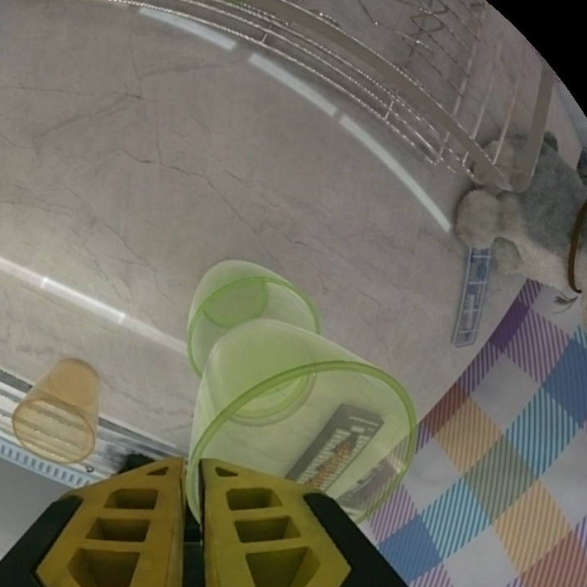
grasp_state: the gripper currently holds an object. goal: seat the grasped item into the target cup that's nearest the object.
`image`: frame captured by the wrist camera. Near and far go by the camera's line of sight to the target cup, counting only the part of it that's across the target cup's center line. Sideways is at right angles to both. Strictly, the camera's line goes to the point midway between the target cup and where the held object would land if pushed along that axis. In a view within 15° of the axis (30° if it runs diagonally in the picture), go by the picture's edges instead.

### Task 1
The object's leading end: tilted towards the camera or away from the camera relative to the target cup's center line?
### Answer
away
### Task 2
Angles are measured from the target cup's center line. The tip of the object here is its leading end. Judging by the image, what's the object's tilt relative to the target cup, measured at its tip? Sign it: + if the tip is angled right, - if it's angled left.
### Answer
-3°
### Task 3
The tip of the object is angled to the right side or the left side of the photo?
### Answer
It is angled to the left side.
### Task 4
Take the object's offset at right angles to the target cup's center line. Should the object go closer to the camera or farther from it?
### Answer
Farther
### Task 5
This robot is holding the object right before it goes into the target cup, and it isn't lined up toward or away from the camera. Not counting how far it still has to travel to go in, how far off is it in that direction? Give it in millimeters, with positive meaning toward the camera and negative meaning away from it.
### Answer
+7.8 mm
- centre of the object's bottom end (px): (259, 370)
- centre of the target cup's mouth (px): (256, 344)
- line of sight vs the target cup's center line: 31°
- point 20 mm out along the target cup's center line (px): (263, 361)
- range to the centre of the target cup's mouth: 19.8 cm
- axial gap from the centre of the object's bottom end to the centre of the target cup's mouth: 36.7 mm
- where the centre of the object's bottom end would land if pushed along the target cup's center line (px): (245, 336)
